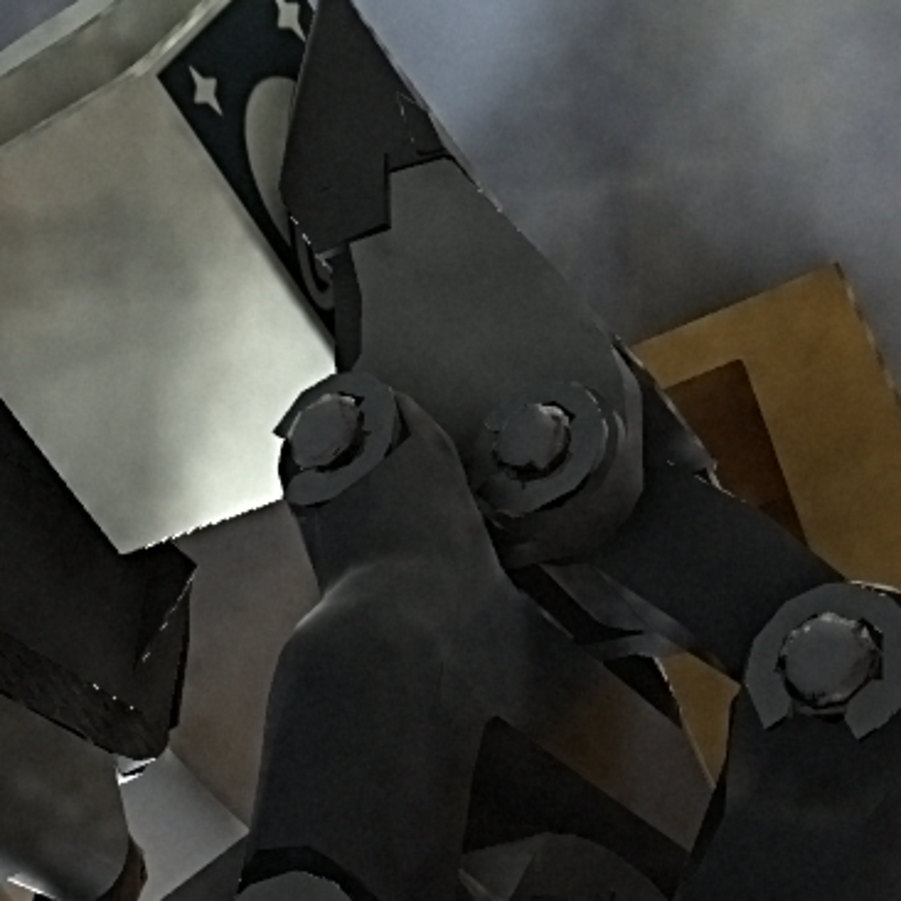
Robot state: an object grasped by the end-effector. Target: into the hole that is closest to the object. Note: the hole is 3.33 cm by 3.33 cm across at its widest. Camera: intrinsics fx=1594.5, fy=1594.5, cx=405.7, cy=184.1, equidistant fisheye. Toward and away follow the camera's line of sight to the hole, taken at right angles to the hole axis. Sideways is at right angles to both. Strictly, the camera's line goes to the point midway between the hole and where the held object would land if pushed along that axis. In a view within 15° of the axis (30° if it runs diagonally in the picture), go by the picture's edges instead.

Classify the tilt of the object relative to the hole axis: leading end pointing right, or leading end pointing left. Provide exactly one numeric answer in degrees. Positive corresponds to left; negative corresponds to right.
-1

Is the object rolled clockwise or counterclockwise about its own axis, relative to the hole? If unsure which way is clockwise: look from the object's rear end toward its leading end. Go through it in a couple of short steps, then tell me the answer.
Across its leading end, its midline runs from (181, 459) to (447, 351)
Matched to the hole, that would run from (171, 478) to (452, 333)
So it's rolled about 12° clockwise
Final answer: clockwise

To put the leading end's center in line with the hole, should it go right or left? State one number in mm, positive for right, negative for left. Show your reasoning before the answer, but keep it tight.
Leading end at (307, 408), hole at (628, 526)
Gap along the axis ≈ 32.3 mm
Pushed straight in, it lands at (449, 601)
Its miss has a component of 191.4 px left
Scale that way ≈ 9.7 px/mm
Offset = 191.4 / 9.7 = 19.7 mm
Final answer: 19.7

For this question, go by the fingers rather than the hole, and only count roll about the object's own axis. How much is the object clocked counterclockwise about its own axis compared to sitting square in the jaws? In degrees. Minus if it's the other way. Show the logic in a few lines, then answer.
Across its leading end, its midline runs from (181, 459) to (447, 351)
Square in the fingers, that would run from (173, 474) to (452, 336)
So it's rolled about 10° clockwise
Final answer: -10

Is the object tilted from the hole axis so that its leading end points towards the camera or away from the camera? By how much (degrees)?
19 degrees towards

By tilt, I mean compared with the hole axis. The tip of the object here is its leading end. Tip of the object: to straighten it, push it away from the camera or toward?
Away
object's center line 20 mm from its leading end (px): (183, 232)
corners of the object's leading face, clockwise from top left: (233, 374), (483, 265), (404, 453), (120, 558)
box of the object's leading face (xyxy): [120, 265, 483, 558]
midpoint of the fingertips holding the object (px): (170, 169)
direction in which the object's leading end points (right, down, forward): [0.52, 0.81, 0.26]
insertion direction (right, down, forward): [0.42, 0.71, 0.56]
